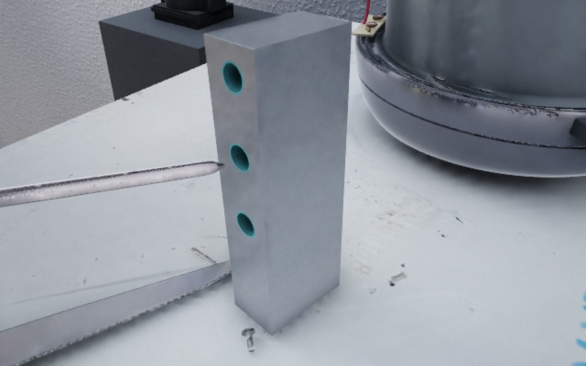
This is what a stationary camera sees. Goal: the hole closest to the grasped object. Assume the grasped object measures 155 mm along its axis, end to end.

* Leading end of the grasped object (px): [224, 165]
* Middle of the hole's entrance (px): [239, 158]
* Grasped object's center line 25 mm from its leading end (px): [140, 176]
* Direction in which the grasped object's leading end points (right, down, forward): [0.79, -0.14, 0.60]
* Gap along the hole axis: 7 mm
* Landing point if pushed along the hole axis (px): [243, 157]

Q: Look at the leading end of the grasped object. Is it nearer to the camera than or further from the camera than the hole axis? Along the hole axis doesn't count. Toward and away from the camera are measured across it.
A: Nearer

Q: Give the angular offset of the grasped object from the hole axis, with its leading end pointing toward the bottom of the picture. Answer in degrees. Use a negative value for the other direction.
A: 14.3
